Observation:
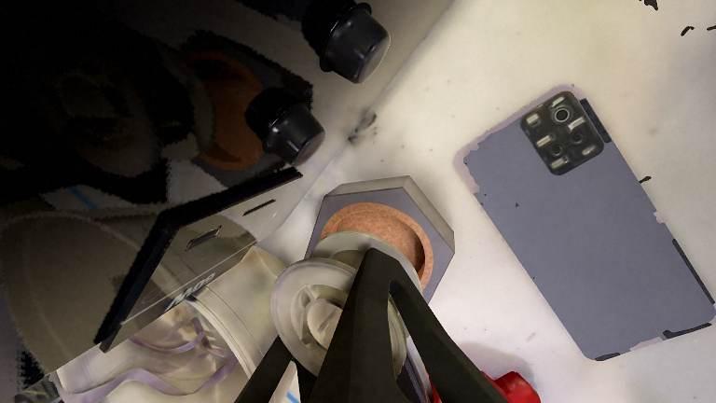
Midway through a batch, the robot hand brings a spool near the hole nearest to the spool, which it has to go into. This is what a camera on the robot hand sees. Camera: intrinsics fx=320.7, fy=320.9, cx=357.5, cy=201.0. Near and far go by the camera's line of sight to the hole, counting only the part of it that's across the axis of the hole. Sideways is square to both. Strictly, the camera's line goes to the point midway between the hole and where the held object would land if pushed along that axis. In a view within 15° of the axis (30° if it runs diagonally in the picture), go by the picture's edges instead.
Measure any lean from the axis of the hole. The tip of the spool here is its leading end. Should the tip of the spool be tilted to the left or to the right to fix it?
The tip should be tilted to the left.
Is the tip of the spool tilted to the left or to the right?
The tip is tilted to the right.
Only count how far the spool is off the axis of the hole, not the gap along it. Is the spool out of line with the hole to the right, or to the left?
right
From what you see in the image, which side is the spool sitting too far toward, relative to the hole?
The right
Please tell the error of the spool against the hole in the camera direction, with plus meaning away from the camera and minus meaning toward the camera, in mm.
-4 mm
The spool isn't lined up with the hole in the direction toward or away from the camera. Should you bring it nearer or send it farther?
Farther
